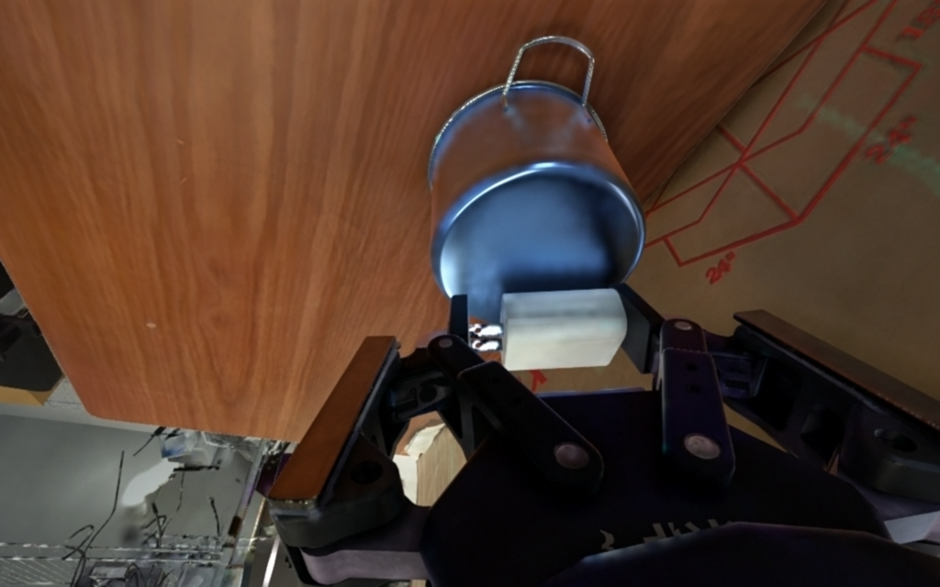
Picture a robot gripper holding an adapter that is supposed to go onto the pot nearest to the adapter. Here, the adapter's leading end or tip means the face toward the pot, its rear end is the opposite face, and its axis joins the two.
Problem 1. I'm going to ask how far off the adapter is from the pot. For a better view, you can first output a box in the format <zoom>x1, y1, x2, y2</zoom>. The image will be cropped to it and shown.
<zoom>430, 50, 860, 480</zoom>
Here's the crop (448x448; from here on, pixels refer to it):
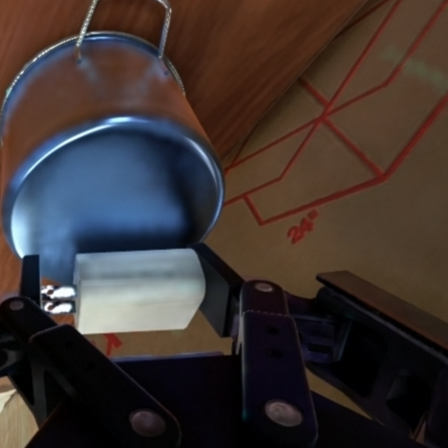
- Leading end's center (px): [127, 270]
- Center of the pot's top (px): [114, 223]
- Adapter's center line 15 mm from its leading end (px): [133, 299]
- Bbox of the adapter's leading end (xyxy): [72, 245, 190, 291]
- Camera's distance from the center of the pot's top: 16.1 cm
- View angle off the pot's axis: 44°
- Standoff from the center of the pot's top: 3.1 mm
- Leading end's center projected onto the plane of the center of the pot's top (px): [126, 264]

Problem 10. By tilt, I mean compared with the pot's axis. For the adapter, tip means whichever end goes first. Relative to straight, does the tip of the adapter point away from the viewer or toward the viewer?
toward

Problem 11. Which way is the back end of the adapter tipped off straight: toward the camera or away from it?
The back end is tipped away from the camera.

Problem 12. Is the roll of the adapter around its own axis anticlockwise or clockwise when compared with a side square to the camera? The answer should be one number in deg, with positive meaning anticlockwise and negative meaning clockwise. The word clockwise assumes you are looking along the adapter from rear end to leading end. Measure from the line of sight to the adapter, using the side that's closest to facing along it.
-15

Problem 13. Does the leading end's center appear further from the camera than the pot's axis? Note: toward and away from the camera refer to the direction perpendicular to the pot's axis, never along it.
Yes
